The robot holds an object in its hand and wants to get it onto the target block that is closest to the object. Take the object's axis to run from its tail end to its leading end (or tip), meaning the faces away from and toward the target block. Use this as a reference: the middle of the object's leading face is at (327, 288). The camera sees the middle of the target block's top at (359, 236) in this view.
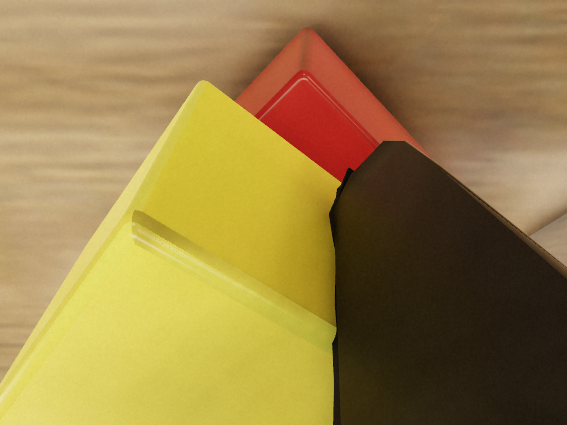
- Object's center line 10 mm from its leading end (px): (330, 341)
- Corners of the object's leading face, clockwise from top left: (203, 73), (537, 325), (400, 414), (84, 247)
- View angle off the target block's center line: 36.3 degrees
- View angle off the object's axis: 41.7 degrees
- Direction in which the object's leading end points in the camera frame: [-0.01, -0.58, 0.81]
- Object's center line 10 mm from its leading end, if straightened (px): (328, 341)
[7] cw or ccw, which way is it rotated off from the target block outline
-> ccw
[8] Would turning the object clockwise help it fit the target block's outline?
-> Yes.
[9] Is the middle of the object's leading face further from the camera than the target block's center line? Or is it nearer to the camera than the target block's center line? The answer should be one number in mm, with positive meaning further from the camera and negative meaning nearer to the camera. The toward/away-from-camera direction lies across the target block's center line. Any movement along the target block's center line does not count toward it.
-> -9
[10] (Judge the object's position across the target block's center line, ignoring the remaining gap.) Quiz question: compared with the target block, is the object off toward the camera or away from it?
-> Toward it
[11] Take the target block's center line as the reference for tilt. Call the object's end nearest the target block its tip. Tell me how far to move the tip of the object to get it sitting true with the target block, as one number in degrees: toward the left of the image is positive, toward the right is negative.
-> -1.5°
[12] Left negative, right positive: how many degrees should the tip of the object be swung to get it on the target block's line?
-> 1.5°
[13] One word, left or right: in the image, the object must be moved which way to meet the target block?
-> right
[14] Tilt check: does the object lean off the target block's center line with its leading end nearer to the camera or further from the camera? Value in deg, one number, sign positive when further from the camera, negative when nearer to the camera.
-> 0.6
